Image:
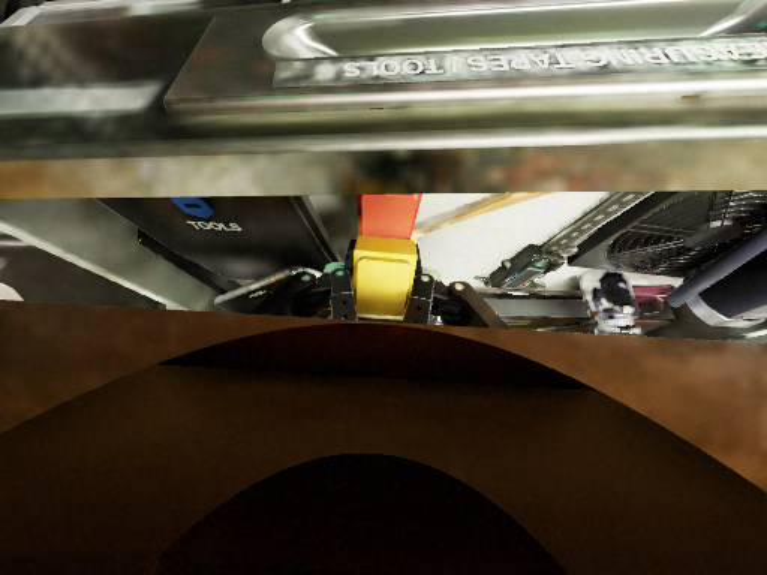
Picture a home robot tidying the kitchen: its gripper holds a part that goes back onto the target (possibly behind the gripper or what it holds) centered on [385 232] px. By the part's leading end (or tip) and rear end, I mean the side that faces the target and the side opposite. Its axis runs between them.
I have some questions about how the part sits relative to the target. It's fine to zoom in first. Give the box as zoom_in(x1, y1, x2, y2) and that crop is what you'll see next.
zoom_in(260, 110, 510, 360)
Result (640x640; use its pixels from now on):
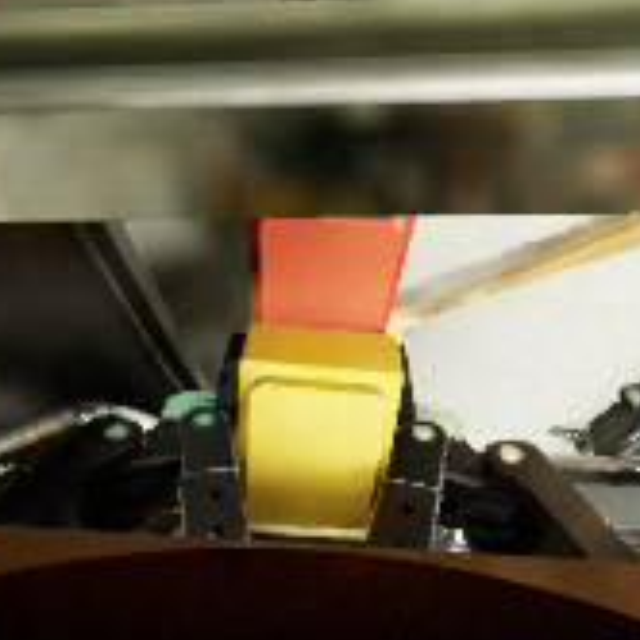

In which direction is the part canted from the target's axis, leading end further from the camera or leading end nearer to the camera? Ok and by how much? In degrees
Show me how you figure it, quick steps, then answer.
If it were straight, the part would be seen about 65° from end-on
It's seen about 33° from end-on
Its rear end leans 65 - 33 = 32° nearer to the camera, so its leading end points further from the camera
Answer: 32° further

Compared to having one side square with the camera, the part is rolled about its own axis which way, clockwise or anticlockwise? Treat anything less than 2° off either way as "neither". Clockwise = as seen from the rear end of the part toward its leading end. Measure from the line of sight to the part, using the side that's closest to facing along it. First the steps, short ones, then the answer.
Across its leading end, its midline runs from (245, 444) to (377, 456)
Square to the camera, that would run from (245, 445) to (377, 455)
So it's rolled about 1° clockwise
Answer: neither

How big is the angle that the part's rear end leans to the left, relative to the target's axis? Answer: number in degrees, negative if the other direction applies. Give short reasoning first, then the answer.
Leading end at (311, 450)
20 mm back along its center line: (307, 500)
If it were straight, that would be at (305, 529)
The difference has a component of 0.2 px to the right
At about 4.49 px/mm, that's 0.2 / 4.49 = 0.0 mm
Its rear end leans asin(0.0 / 20) = 0° that way
Answer: 0

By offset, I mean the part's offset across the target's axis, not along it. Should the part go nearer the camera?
Yes

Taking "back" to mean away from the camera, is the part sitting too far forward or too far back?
too far back
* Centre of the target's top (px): (321, 314)
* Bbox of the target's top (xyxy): [256, 211, 407, 387]
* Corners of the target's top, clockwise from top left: (256, 211), (407, 225), (366, 387), (259, 377)
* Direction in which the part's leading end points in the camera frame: [0.03, -0.55, 0.83]
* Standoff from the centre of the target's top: 20.1 mm
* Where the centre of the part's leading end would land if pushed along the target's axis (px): (317, 378)
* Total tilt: 32°
